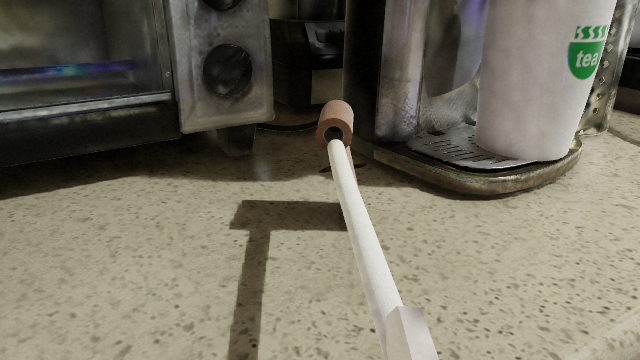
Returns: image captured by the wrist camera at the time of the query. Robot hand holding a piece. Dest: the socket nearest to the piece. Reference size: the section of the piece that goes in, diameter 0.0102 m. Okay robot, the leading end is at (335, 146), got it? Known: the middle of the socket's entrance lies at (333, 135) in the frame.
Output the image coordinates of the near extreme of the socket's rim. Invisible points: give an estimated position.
(335, 126)

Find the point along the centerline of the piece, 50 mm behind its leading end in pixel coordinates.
(341, 178)

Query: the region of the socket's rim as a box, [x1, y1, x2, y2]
[324, 126, 343, 144]

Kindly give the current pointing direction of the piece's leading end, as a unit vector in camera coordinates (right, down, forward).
[-0.03, -0.38, 0.92]

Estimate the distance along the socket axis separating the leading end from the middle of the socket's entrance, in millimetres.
0.3 mm

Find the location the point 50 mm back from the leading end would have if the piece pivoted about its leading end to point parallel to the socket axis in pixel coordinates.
(330, 180)

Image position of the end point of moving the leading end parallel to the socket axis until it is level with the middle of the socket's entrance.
(335, 146)

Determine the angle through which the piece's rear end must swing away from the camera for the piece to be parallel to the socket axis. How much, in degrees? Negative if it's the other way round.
+2.3

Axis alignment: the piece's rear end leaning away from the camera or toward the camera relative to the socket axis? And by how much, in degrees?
Toward, 2.3°

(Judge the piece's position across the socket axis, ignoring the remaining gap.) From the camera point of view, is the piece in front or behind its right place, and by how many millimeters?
Behind, 6.5 mm

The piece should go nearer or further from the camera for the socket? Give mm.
Nearer, 6.5 mm.

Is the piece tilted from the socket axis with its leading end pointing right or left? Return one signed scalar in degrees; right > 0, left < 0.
-5.7

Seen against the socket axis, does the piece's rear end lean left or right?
Right

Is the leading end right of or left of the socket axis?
Right
